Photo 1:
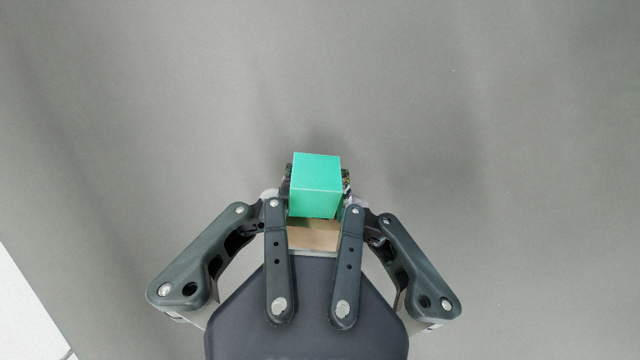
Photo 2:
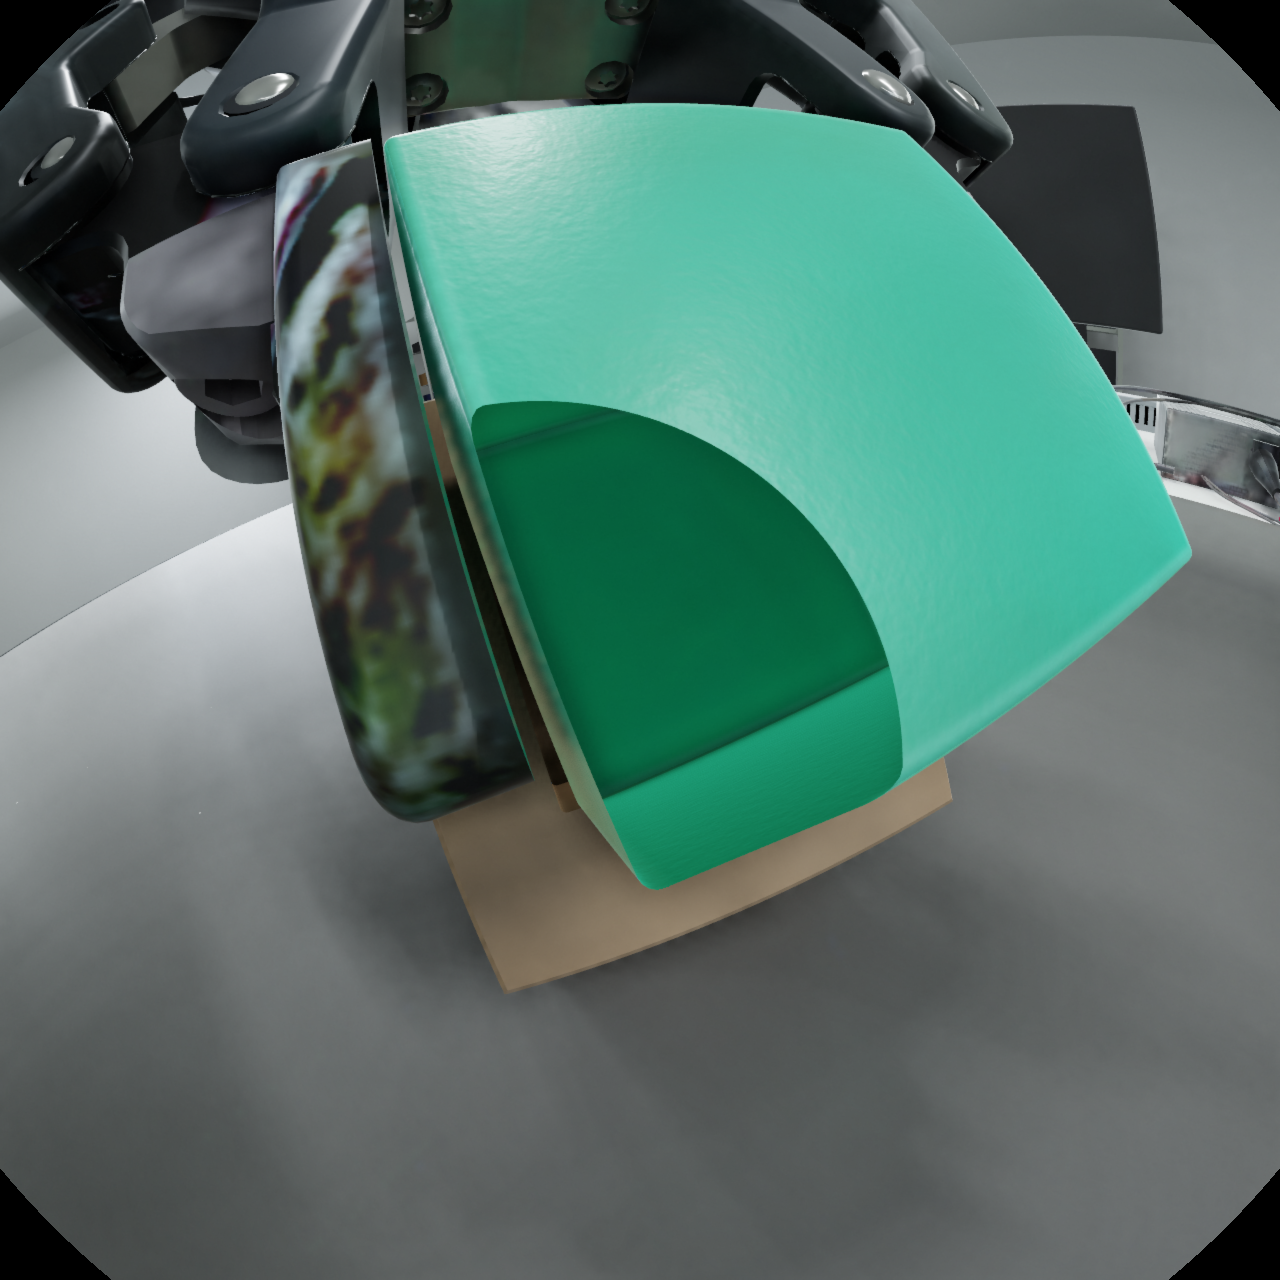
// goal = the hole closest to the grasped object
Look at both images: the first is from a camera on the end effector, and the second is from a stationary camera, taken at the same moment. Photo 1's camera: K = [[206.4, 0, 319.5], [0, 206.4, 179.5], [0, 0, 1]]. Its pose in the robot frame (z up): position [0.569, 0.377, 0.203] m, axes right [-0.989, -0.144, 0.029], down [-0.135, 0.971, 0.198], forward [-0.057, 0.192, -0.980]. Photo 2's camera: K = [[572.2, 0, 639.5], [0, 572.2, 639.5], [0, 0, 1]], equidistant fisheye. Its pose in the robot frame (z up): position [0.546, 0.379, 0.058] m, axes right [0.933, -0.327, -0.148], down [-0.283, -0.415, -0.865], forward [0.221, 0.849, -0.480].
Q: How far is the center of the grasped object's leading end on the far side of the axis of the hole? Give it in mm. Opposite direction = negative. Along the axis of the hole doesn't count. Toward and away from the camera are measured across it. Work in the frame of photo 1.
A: -2.1
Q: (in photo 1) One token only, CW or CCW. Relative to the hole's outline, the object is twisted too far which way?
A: CCW
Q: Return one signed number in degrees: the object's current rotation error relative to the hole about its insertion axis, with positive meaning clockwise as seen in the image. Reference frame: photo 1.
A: -4
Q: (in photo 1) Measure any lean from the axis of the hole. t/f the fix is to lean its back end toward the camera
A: false
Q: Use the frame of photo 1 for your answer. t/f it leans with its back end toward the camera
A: true
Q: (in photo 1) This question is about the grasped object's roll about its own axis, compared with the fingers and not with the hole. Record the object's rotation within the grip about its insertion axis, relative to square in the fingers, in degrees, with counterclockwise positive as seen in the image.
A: +2°
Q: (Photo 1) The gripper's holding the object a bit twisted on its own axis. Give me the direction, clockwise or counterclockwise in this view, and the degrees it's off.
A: Counterclockwise, 2°
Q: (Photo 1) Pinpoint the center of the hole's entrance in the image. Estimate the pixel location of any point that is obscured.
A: (311, 200)
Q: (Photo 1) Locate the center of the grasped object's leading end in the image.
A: (311, 199)
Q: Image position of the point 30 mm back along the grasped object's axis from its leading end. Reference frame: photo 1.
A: (316, 175)
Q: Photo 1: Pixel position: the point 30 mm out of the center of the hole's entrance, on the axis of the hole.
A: (315, 174)
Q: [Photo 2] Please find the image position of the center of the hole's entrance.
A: (677, 588)
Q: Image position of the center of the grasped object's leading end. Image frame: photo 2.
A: (682, 559)
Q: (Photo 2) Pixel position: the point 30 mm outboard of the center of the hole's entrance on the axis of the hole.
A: (825, 489)
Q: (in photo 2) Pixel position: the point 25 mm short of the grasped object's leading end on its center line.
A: (786, 412)
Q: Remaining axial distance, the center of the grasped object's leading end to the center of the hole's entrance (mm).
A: 4.3 mm
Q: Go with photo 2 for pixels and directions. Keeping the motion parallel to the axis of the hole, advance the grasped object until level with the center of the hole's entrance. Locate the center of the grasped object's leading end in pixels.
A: (671, 569)
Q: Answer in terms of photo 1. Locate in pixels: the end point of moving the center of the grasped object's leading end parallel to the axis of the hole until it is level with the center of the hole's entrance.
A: (311, 202)
